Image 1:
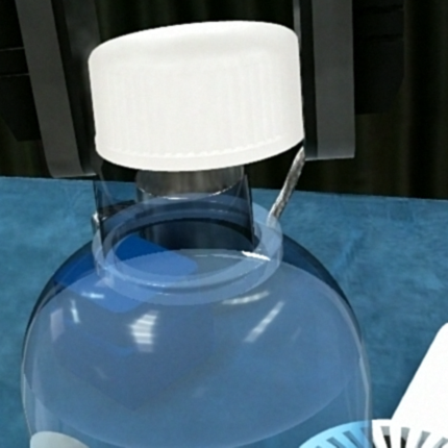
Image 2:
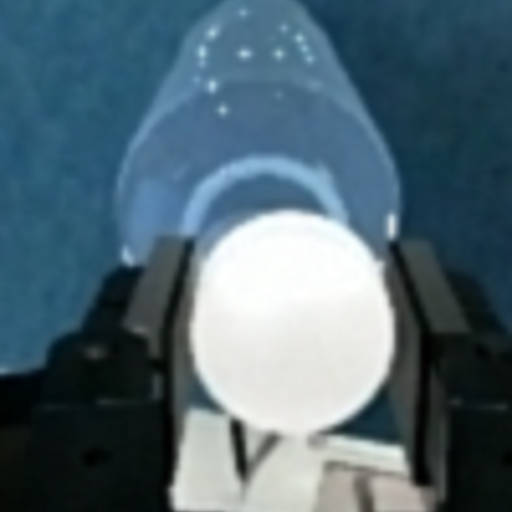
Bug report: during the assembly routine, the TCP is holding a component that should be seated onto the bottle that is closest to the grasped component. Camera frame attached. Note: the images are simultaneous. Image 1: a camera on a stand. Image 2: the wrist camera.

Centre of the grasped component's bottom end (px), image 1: (199, 136)
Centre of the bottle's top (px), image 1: (185, 234)
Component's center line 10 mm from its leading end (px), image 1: (193, 72)
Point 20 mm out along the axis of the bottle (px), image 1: (174, 124)
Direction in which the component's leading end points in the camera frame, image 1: [0.12, 0.95, 0.29]
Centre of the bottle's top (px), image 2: (265, 240)
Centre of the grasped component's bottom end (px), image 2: (290, 306)
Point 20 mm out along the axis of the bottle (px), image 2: (266, 283)
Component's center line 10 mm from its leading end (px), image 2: (292, 327)
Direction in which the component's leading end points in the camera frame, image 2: [-0.02, -0.09, 1.00]
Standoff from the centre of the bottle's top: 19 mm
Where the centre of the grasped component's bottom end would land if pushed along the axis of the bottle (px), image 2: (286, 262)
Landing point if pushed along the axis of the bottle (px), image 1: (208, 246)

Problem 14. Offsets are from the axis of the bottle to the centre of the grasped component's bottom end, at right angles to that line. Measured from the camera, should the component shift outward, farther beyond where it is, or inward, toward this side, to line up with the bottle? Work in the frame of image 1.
Outward

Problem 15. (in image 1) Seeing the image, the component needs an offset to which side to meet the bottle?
The left

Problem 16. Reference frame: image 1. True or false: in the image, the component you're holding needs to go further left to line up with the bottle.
True

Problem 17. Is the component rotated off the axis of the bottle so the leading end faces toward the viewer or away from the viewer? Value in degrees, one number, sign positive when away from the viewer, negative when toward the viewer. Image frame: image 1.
-6

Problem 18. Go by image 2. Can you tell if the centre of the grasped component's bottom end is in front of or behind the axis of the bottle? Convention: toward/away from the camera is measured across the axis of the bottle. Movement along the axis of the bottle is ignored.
Behind
